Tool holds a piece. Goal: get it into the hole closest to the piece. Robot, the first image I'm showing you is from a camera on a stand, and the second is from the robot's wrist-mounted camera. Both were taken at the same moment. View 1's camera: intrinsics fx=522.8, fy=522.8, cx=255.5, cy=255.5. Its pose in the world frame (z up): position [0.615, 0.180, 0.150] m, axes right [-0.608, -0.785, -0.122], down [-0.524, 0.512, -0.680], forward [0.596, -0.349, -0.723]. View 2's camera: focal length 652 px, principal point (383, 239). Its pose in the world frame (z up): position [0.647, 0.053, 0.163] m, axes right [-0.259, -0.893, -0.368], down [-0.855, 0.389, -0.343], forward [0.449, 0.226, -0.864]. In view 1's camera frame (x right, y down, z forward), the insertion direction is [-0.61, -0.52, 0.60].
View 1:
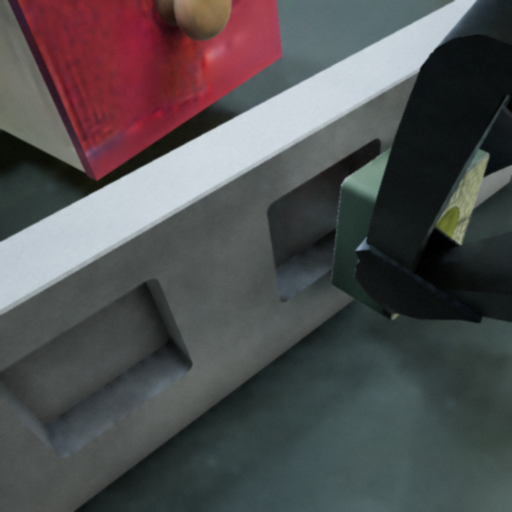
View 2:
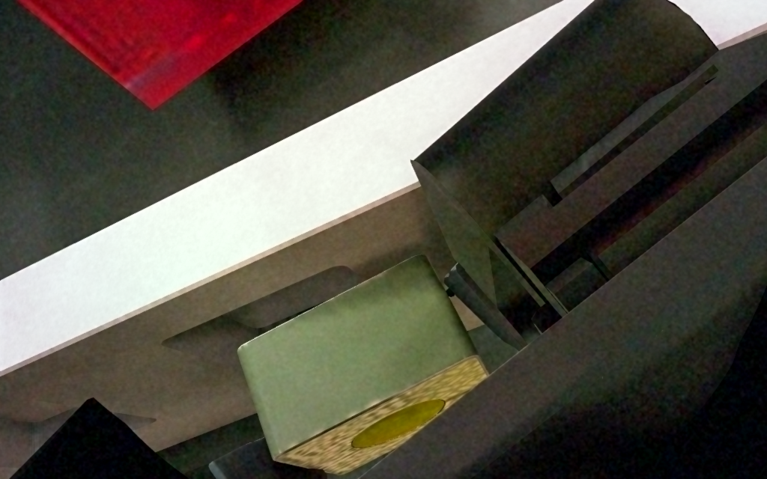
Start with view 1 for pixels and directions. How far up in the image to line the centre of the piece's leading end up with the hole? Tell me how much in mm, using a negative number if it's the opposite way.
-11.3
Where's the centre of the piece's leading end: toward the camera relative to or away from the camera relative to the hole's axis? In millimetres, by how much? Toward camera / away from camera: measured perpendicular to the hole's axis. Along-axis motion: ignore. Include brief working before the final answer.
View 1: leading end at (375, 207), hole at (328, 224)
View 2: leading end at (357, 327), hole at (298, 328)
Let g be the gap along the axis, d the offset away from view 1's camera, and s the offset downward in view 1
s ≈ -11.3 mm
In view 1 it looks 8.0 mm out along the axis: 0.84 g + 0.54 d + 0.02 s = 8.0
In view 2 it looks 11.5 mm across the axis (right is positive): 0.88 d - 0.47 s = 11.5
Solving: g = 5.3 mm, d = 7.0 mm
Answer: 7.0 mm away
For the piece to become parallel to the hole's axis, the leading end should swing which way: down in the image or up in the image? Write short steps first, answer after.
Leading end at (375, 207)
10 mm back along its center line: (405, 222)
If it were straight, that would be at (402, 224)
The difference has a component of 3.8 px up in the image
At about 3.7 px/mm, that's 3.8 / 3.7 = 1.0 mm
Its tail end leans asin(1.0 / 10) = 6° that way, so its leading end points down in the image
Answer: up
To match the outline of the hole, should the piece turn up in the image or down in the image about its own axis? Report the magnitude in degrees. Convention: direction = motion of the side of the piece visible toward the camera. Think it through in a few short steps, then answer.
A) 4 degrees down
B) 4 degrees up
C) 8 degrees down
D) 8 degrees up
Across its leading end, its midline runs from (367, 255) to (384, 150)
Matched to the hole, that would run from (372, 251) to (379, 154)
So it's rolled about 8° up in the image
Answer: C
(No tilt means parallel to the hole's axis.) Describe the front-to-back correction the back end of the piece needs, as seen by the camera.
Leaning toward the camera
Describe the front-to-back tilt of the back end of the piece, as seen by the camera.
Leaning away from the camera
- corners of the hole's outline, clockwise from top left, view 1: (265, 206), (381, 134), (375, 237), (280, 305)
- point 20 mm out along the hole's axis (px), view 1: (381, 261)
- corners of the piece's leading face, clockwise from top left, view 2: (231, 348), (423, 248), (456, 311), (307, 388)
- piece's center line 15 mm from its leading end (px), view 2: (387, 396)
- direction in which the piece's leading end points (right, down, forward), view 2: [-0.39, -0.80, 0.46]
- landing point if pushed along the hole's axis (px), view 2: (351, 303)
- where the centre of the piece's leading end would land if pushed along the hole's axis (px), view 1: (361, 198)
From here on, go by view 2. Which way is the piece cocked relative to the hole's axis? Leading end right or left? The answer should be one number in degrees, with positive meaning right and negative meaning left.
-8
